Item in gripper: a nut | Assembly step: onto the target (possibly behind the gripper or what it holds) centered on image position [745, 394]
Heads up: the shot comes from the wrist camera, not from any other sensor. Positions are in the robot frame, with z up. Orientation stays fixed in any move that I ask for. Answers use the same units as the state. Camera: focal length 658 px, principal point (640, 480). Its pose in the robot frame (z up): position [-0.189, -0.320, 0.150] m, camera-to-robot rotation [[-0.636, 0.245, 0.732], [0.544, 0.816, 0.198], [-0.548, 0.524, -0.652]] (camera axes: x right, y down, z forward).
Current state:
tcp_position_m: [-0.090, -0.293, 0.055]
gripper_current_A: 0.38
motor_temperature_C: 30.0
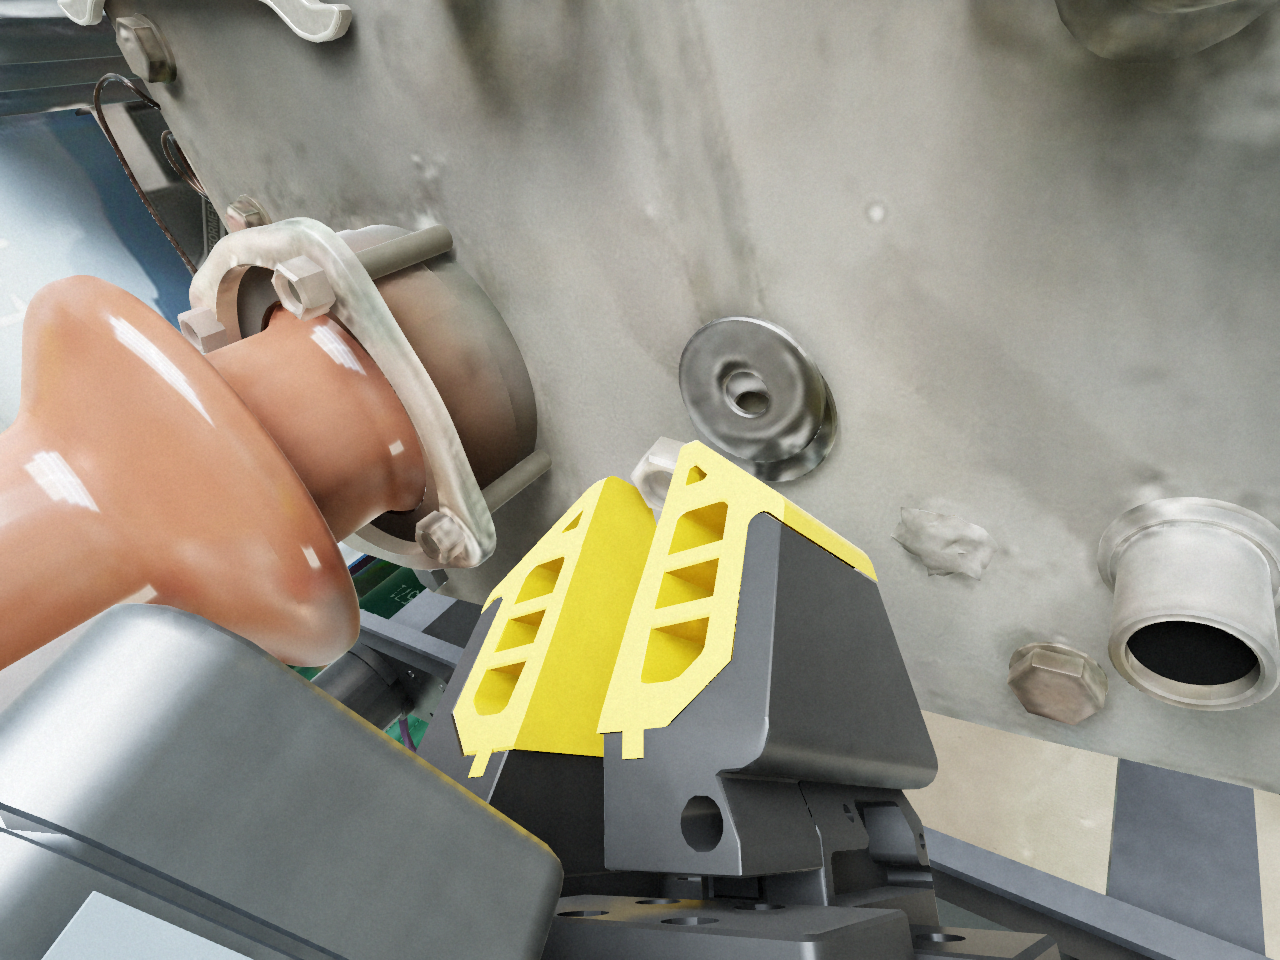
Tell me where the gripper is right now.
[-0.090, -0.293, 0.055]
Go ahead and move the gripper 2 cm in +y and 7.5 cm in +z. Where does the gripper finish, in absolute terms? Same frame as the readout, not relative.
[-0.090, -0.273, 0.130]
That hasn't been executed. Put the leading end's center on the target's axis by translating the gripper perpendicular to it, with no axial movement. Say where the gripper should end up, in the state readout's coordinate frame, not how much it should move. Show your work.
Now at [-0.090, -0.293, 0.055]
Move by [0.008, 0.001, 0.000]
x: -0.090 + 0.008 = -0.082
y: -0.293 + 0.001 = -0.292
z: 0.055 + 0.000 = 0.055
So: [-0.082, -0.292, 0.055]
